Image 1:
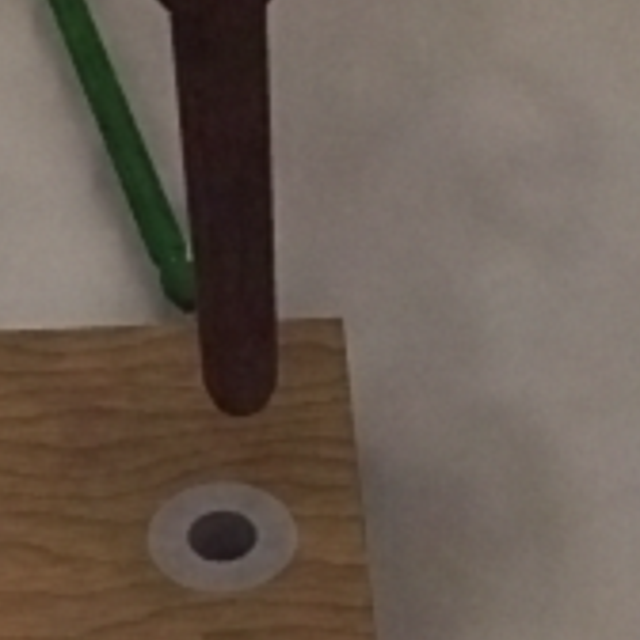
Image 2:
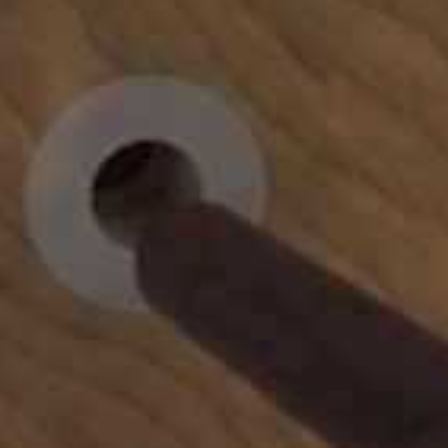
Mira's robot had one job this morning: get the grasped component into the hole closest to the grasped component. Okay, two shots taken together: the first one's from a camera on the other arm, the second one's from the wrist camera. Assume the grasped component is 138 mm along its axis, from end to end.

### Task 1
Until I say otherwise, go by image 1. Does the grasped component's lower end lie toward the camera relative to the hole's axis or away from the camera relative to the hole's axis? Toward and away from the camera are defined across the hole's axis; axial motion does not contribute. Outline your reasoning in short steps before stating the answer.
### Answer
Image 1: leading end at (241, 395), hole at (222, 536)
Image 2: leading end at (181, 253), hole at (147, 196)
Let g be the gap along the axis, d the offset away from image 1's camera, and s the offset to the right in image 1
s ≈ 3.5 mm
In image 1 it looks 20.1 mm out along the axis: 0.7 g + 0.72 d - 0.01 s = 20.1
In image 2 it looks -1.0 mm across the axis (right is positive): -1.0 d - 0.04 s = -1.0
Solving: g = 27.9 mm, d = 0.9 mm
Answer: Away
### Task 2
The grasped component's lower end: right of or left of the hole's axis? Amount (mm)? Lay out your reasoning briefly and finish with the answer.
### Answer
Leading end at (241, 395), hole at (222, 536)
Gap along the axis ≈ 28.0 mm
Pushed straight in, it lands at (244, 531)
Its miss has a component of 21.8 px right
Scale that way ≈ 6.22 px/mm
Offset = 21.8 / 6.22 = 3.5 mm
Answer: Right, 3.5 mm
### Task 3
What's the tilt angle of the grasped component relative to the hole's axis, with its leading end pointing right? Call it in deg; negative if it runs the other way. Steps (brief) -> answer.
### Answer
Leading end at (241, 395)
50 mm back along its center line: (223, 96)
If it were straight, that would be at (235, 66)
The difference has a component of 13.1 px left
At about 8.41 px/mm, that's 13.1 / 8.41 = 1.6 mm
Its back end leans asin(1.6 / 50) = 2° that way, so its leading end points right
Answer: 2
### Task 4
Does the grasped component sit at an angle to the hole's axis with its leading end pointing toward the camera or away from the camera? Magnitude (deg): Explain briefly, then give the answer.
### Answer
Leading end at (241, 395)
50 mm back along its center line: (223, 96)
If it were straight, that would be at (235, 66)
The difference has a component of 26.7 px toward the camera
At about 4.97 px/mm, that's 26.7 / 4.97 = 5.4 mm
Its back end leans asin(5.4 / 50) = 6° that way, so its leading end points away from the camera
Answer: Away, 6°
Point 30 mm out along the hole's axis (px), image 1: (217, 388)
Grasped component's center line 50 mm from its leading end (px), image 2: (414, 412)
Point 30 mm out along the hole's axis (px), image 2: (219, 281)
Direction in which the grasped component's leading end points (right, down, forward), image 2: [-0.43, -0.27, 0.86]
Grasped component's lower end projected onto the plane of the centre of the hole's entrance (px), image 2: (118, 176)
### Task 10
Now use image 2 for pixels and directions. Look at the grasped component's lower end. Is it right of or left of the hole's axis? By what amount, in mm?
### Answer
Left, 2.8 mm
